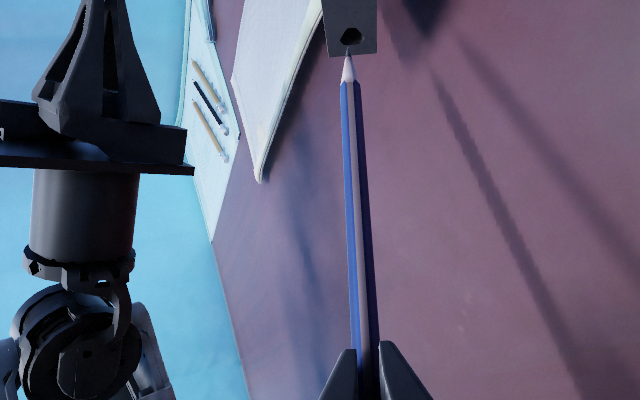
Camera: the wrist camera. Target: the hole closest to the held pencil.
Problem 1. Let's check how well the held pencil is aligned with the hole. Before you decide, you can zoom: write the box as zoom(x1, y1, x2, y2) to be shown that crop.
zoom(290, 0, 430, 140)
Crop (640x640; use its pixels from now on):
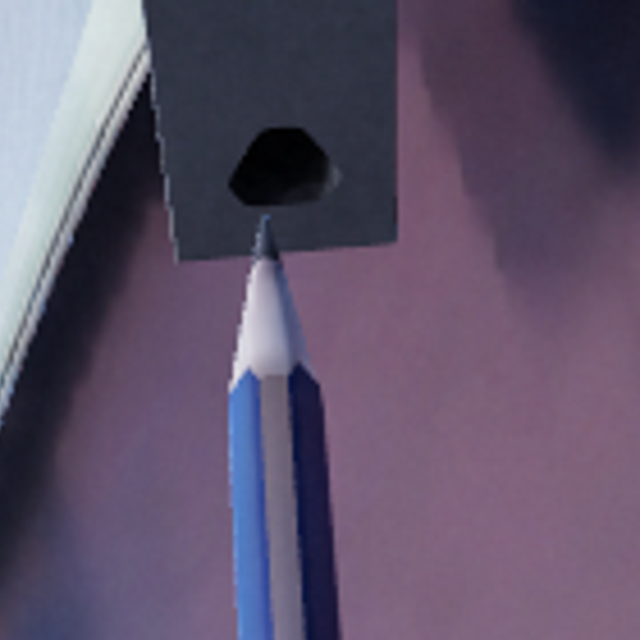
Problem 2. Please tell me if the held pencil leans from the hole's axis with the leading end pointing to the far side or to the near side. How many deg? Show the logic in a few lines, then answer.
If it were straight, the held pencil would be seen about 46° from end-on
It's seen about 42° from end-on
Its rear end leans 46 - 42 = 4° to the near side, so its leading end points to the far side
=> far side, 4°
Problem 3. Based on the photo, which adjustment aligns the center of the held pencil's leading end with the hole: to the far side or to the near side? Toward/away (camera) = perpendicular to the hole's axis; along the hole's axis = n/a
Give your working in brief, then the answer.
Leading end at [264, 217], hole at [283, 171]
Gap along the axis ≈ 7.0 mm
Pushed straight in, it lands at [261, 151]
Its miss has a component of 21.8 px to the near side
Scale that way ≈ 9.14 px/mm
Offset = 21.8 / 9.14 = 2.4 mm
=> far side
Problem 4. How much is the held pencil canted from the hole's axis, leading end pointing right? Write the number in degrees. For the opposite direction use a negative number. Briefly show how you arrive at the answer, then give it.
Leading end at [264, 217]
30 mm back along its center line: [281, 506]
If it were straight, that would be at [278, 526]
The difference has a component of 4.0 px right
At about 13.7 px/mm, that's 4.0 / 13.7 = 0.3 mm
Its rear end leans asin(0.3 / 30) = 1° that way, so its leading end points left
=> -1
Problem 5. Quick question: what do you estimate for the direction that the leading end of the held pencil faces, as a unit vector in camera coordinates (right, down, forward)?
[-0.01, -0.86, 0.50]
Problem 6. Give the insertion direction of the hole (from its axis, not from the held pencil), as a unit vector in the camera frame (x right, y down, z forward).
[-0.01, -0.90, 0.43]
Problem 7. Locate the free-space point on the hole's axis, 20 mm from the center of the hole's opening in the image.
[293, 363]
